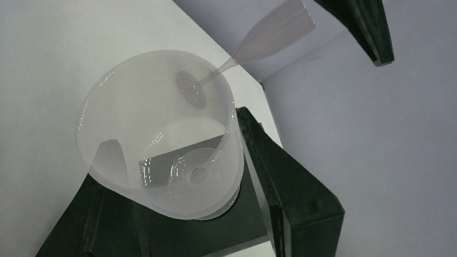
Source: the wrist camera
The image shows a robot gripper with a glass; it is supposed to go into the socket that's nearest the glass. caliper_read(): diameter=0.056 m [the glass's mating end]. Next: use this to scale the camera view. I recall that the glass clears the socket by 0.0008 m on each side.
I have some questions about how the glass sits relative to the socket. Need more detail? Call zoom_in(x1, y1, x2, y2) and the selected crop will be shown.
zoom_in(70, 17, 310, 257)
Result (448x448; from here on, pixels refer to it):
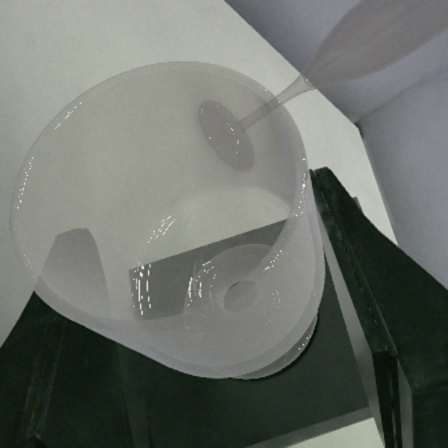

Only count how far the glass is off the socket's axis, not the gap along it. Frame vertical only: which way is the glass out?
Toward the bottom

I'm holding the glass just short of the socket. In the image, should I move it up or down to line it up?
up

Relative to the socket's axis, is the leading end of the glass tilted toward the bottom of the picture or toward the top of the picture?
Up

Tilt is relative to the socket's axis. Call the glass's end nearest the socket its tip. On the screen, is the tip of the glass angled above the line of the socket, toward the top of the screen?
Yes

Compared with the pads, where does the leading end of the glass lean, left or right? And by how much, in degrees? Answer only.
2° right

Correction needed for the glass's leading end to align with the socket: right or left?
Left

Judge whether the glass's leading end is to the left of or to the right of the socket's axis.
Right

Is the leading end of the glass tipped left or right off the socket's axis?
Left

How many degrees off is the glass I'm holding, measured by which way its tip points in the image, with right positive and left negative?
-2°

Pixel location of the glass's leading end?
(251, 309)

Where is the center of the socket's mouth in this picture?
(255, 314)

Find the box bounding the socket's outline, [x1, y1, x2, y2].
[192, 255, 319, 381]

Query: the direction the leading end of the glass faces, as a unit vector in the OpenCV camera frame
[0.11, 0.43, 0.90]

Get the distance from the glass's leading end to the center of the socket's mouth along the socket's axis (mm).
16.7

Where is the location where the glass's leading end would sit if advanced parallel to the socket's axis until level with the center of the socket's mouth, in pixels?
(259, 321)
